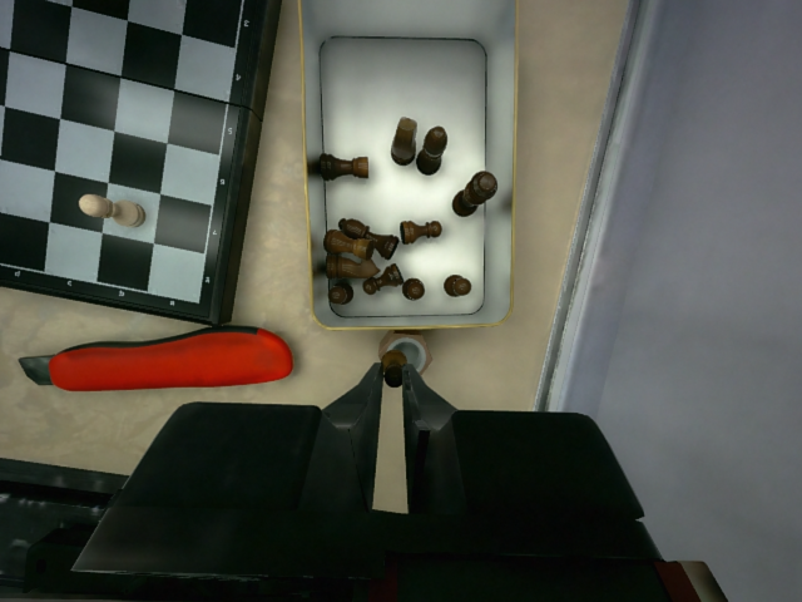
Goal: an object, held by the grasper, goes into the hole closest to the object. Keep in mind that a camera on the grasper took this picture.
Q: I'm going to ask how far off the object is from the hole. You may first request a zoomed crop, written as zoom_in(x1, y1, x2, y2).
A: zoom_in(340, 280, 470, 410)
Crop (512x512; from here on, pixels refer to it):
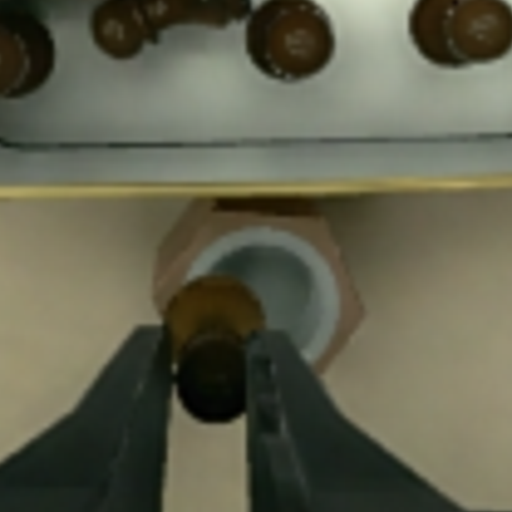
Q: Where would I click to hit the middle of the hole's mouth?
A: (259, 306)
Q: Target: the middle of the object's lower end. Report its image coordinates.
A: (214, 318)
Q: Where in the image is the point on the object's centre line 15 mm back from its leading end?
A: (215, 356)
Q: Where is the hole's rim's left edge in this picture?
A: (195, 315)
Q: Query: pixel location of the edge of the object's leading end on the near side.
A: (207, 271)
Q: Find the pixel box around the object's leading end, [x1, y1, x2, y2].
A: [164, 271, 263, 366]
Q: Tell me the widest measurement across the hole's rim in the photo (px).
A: 128 px
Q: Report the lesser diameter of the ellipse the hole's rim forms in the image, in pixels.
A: 123 px
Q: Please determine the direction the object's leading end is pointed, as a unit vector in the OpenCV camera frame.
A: [-0.04, -0.14, 0.99]
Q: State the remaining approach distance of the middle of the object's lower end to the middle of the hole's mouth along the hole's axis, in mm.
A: Can't tell exactly at this size: probably 0 to 8 mm. A closer look would help.
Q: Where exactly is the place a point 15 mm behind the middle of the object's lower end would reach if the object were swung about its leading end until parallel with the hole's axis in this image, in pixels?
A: (216, 350)
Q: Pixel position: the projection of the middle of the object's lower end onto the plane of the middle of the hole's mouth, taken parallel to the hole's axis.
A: (213, 311)
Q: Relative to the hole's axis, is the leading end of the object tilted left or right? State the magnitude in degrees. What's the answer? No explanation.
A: right, 1 deg
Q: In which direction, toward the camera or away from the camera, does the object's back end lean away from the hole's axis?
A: away
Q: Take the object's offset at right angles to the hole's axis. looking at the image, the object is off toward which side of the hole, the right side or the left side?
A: the left side
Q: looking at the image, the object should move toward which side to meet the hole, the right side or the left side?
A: the right side
